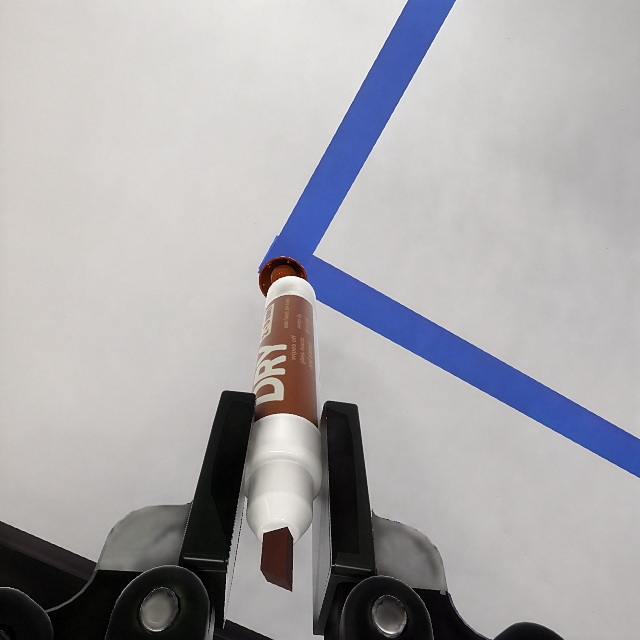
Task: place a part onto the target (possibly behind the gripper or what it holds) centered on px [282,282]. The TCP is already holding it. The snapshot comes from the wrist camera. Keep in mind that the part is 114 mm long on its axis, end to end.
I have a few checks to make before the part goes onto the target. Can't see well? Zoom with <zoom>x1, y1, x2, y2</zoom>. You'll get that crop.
<zoom>260, 230, 360, 330</zoom>
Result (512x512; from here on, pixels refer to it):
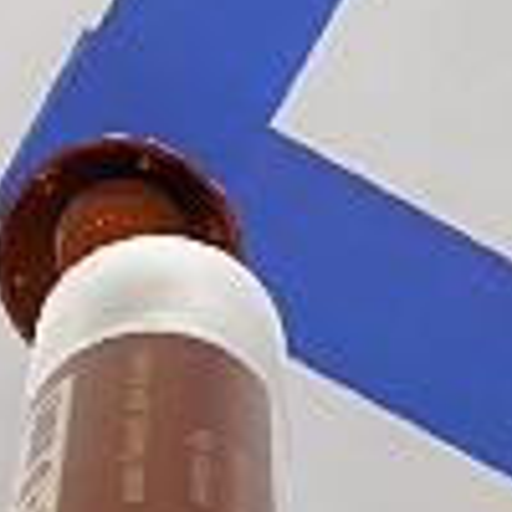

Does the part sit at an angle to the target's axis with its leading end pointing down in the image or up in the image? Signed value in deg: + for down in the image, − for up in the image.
-13

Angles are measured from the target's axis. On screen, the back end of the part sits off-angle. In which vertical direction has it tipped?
Down

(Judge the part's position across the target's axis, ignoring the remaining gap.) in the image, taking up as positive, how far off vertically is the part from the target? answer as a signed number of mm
-4.4 mm

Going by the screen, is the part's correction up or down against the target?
The correction is up on the screen.

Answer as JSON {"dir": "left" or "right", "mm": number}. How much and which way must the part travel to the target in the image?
{"dir": "left", "mm": 3.5}

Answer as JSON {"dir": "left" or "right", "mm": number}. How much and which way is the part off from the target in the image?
{"dir": "right", "mm": 3.5}

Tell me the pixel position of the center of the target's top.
(115, 270)

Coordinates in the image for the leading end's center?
(160, 351)

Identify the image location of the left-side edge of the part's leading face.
(35, 351)

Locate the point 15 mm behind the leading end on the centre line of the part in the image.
(155, 440)

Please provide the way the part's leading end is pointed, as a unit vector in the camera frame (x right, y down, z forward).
[-0.03, -0.43, 0.90]

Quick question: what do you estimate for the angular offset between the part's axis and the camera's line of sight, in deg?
23

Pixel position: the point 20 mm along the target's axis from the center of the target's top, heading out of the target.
(104, 311)

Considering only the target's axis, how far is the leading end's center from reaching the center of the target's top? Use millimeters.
Hard to tell from nearly end-on: roughly 7 to 27 mm. A side view would settle it.

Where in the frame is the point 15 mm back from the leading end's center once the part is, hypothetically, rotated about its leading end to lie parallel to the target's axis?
(155, 389)

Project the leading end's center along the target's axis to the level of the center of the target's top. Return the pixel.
(163, 328)
